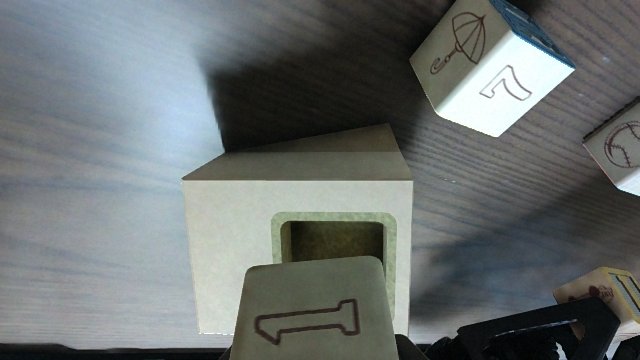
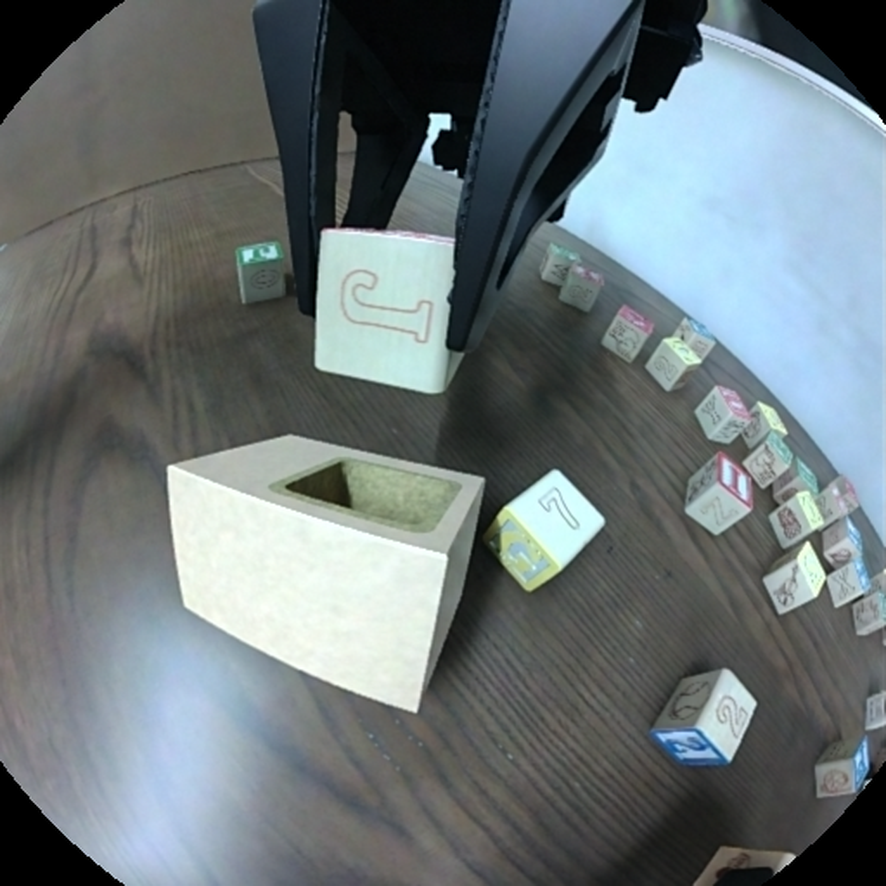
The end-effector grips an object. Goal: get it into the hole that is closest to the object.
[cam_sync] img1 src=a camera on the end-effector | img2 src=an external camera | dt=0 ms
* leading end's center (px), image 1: (319, 304)
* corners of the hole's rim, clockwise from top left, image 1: (279, 220), (387, 221), (385, 318), (284, 315)
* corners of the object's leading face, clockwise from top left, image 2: (310, 369), (363, 333), (465, 353), (442, 397)
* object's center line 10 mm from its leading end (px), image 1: (319, 342)
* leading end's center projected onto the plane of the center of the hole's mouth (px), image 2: (379, 478)
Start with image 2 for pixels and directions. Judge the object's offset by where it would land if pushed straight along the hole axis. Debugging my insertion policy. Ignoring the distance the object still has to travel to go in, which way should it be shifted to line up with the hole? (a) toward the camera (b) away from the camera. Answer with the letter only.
a
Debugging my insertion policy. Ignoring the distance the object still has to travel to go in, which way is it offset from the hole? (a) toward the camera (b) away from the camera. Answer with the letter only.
b
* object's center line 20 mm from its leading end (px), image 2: (405, 278)
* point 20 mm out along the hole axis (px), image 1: (328, 305)
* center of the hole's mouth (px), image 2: (374, 486)
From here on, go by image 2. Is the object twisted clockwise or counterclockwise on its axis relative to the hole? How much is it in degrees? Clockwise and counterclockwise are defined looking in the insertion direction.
5° counterclockwise
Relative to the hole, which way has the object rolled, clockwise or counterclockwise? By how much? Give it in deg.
5° counterclockwise
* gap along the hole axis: 30.2 mm
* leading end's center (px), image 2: (395, 359)
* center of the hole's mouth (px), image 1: (333, 270)
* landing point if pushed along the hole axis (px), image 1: (328, 250)
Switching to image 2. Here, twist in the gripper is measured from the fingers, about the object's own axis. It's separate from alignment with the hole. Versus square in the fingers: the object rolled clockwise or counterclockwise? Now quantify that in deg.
6° counterclockwise
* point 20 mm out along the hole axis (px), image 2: (384, 403)
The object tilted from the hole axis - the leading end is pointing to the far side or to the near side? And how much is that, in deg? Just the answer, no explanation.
21° to the far side
